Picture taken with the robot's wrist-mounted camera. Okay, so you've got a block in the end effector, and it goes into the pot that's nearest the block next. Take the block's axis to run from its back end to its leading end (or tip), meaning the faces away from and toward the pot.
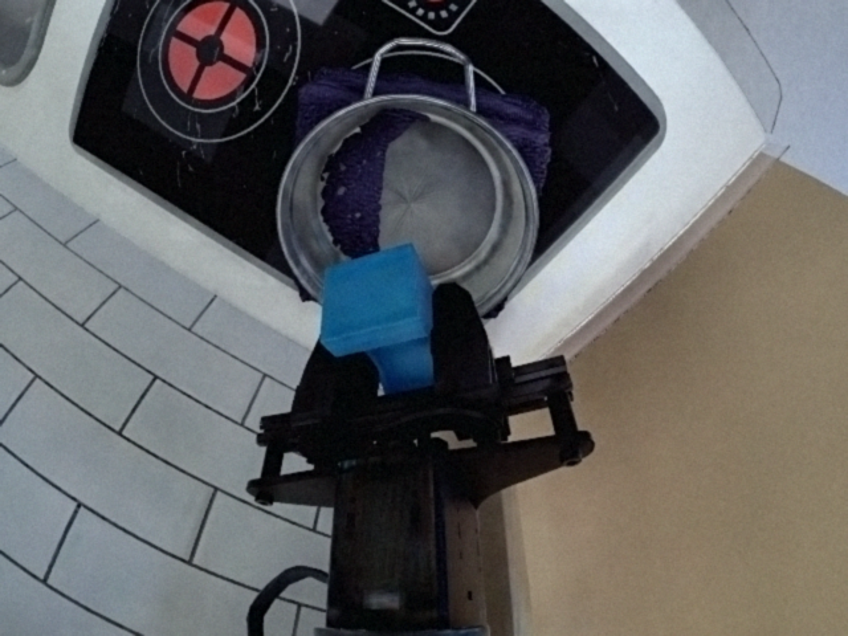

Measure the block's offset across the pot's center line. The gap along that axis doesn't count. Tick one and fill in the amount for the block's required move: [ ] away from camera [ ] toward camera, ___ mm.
Toward camera, 24.0 mm
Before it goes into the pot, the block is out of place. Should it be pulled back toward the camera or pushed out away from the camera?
Pulled back
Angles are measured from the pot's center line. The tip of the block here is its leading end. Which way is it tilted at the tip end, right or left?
left
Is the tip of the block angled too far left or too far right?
Too far left
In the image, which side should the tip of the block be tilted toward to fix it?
Right
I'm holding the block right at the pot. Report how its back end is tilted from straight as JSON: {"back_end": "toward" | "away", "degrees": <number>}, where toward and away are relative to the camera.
{"back_end": "away", "degrees": 19}
